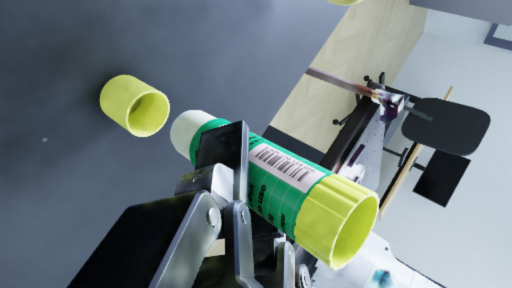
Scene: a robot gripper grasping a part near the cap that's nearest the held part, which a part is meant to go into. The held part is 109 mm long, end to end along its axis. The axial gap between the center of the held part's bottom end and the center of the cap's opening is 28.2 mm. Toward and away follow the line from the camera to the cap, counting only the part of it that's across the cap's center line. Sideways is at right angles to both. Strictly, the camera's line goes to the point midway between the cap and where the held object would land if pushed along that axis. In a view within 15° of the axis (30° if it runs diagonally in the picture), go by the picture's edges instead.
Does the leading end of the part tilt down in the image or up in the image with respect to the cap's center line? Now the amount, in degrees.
0°

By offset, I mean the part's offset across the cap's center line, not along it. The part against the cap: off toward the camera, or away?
away

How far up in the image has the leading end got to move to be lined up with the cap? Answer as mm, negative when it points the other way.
-5

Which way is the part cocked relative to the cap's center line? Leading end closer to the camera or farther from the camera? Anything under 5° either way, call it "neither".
Farther

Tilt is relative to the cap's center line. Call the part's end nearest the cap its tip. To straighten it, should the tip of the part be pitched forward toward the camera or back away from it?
The tip should be pitched forward toward the camera.
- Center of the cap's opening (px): [149, 114]
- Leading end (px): [189, 130]
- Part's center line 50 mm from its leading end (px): [245, 164]
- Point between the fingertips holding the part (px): [244, 151]
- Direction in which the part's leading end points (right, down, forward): [-0.67, -0.35, 0.65]
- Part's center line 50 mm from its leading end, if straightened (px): [255, 171]
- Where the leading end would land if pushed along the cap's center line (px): [158, 111]
